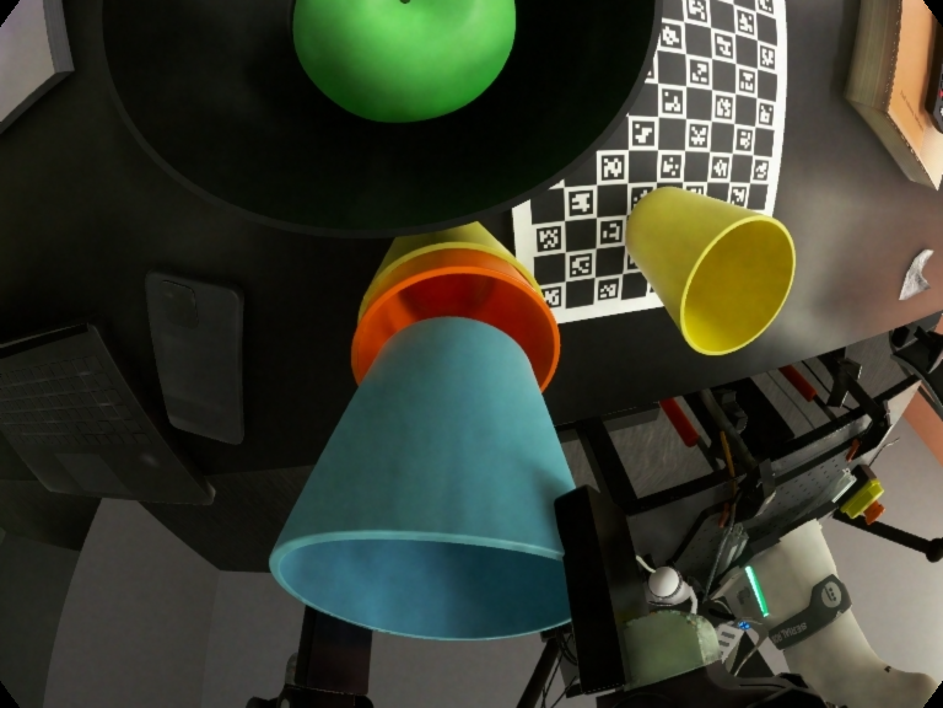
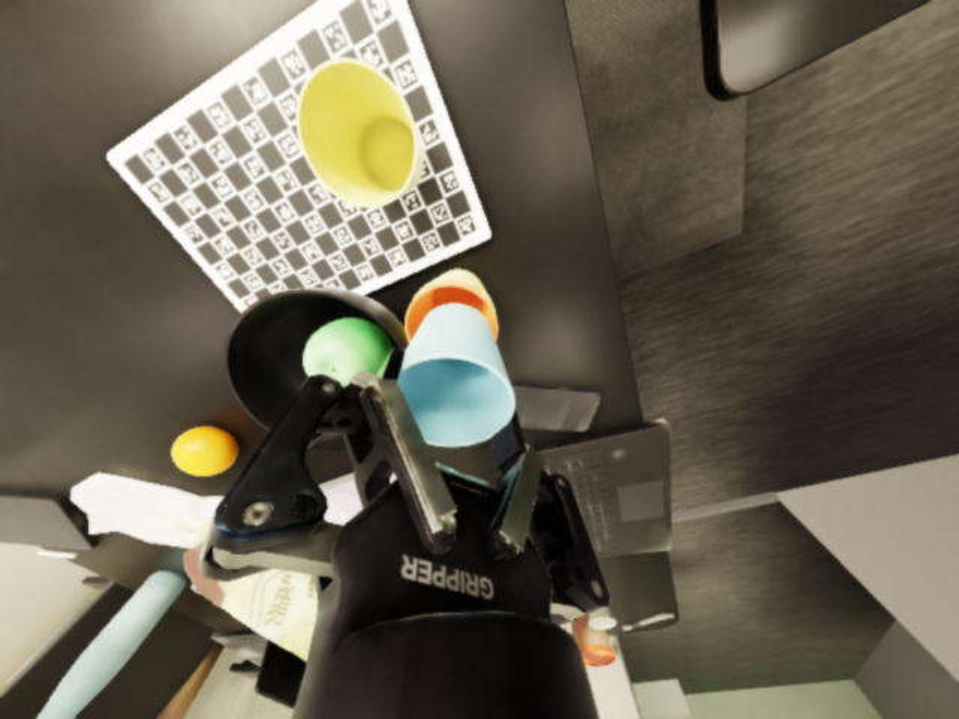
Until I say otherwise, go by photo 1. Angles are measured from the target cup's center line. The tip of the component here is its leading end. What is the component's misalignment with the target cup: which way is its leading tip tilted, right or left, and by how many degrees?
Right, 8 degrees

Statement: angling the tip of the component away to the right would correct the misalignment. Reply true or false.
false

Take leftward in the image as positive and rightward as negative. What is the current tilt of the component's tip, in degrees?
-8°

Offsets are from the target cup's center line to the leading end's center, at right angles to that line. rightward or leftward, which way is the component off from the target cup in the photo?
leftward

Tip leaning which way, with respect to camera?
Away from the camera.

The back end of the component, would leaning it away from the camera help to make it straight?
Yes

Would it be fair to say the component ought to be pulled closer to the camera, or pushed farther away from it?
pulled

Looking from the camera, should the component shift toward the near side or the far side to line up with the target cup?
Near side

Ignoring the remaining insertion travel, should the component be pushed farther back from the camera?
No.
